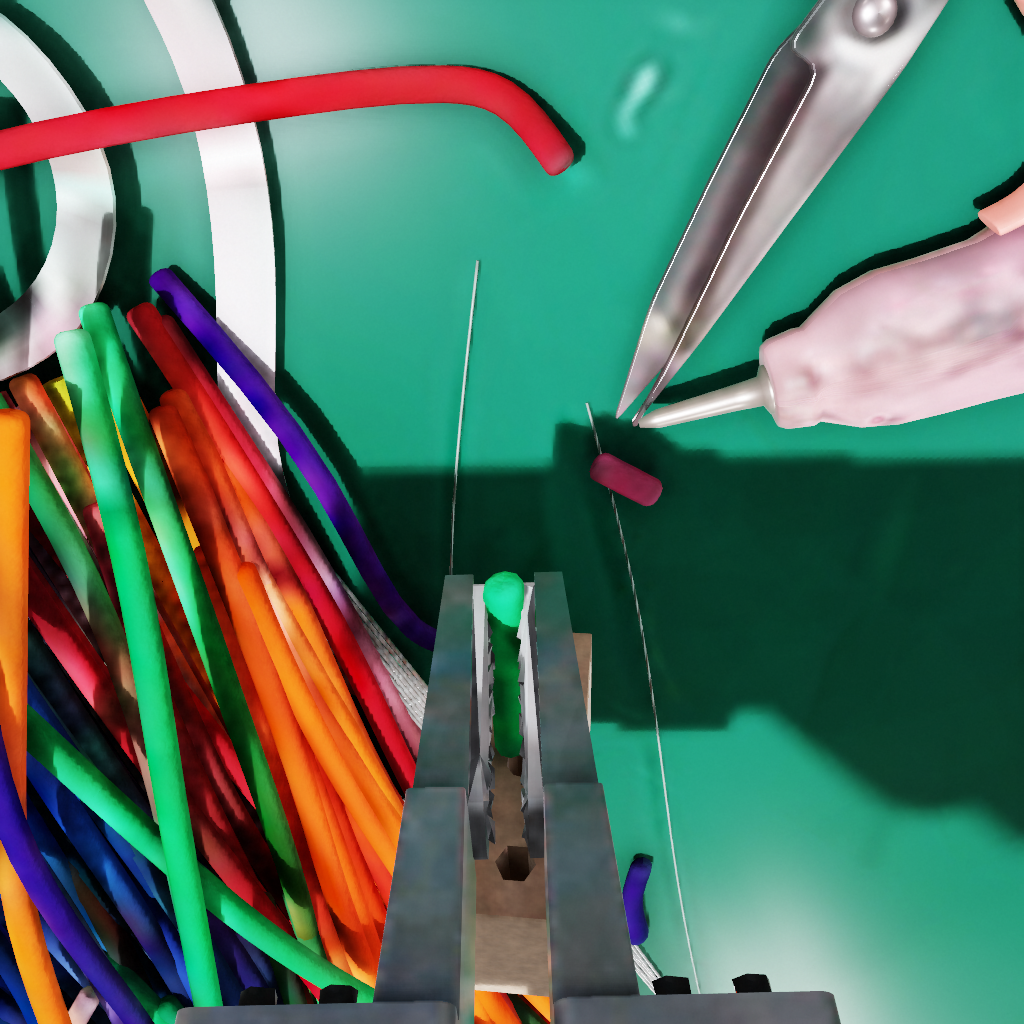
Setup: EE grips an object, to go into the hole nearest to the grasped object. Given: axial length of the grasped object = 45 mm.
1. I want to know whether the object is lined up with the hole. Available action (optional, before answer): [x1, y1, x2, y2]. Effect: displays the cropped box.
[390, 600, 590, 800]
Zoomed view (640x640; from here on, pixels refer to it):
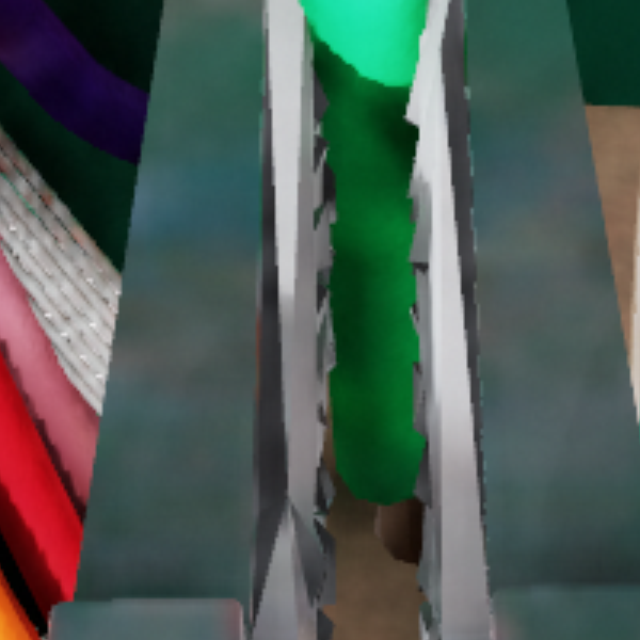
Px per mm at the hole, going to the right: 17.4
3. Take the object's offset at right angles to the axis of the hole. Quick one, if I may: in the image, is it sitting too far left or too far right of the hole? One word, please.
left
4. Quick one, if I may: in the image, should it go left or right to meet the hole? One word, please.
right
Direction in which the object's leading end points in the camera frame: [0.03, 0.73, 0.68]
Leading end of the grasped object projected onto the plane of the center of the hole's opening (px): (392, 480)
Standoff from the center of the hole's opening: 1.1 mm
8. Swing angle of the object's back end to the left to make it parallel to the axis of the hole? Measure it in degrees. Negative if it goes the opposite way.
1
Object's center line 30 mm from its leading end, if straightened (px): (363, 137)
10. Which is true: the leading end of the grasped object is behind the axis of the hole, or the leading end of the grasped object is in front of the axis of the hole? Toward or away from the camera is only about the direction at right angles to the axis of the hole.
Behind
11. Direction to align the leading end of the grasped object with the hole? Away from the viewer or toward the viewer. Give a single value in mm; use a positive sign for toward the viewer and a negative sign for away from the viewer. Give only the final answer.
2.4
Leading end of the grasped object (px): (391, 469)
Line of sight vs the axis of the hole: 32°
